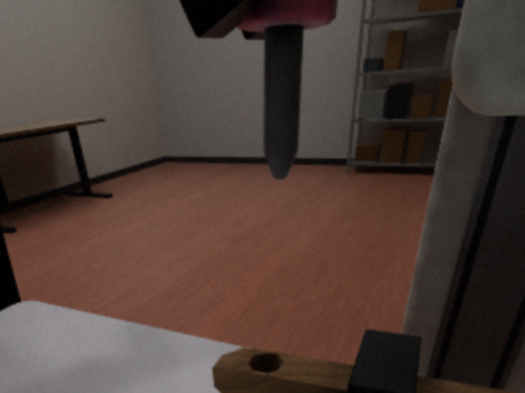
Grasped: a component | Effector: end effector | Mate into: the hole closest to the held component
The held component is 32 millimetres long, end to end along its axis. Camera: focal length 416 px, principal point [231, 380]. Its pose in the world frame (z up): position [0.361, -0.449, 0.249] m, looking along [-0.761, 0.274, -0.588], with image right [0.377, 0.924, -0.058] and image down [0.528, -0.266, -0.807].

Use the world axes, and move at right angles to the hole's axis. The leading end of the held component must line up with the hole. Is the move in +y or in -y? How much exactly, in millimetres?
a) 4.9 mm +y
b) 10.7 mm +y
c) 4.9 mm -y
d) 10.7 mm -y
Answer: c
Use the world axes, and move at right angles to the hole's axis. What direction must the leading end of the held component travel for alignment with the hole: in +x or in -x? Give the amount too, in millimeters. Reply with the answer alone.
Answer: +x, 4.1 mm
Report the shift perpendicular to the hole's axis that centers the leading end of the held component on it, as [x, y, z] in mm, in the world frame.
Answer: [4.1, -4.9, 0.0]
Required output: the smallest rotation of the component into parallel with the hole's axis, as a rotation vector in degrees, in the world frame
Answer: [1, 1, 0]
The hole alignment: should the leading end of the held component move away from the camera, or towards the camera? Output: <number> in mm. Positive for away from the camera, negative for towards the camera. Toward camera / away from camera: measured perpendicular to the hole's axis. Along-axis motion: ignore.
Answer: -5.9
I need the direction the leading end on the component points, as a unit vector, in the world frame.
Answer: [0.01, -0.02, -1.00]
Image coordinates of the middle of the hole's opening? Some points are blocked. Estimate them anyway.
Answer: [265, 362]
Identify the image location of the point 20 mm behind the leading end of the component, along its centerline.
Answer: [284, 17]
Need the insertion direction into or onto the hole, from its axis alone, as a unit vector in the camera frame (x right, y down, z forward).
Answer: [0.06, 0.81, 0.59]
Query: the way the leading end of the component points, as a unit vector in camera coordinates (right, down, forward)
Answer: [0.04, 0.82, 0.57]
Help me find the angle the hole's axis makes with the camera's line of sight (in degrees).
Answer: 56°
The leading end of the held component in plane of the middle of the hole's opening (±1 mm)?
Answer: no
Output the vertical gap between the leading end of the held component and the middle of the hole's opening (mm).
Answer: 32.2 mm
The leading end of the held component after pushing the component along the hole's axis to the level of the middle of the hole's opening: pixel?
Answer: [278, 346]
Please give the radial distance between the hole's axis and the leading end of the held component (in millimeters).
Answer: 6.4 mm
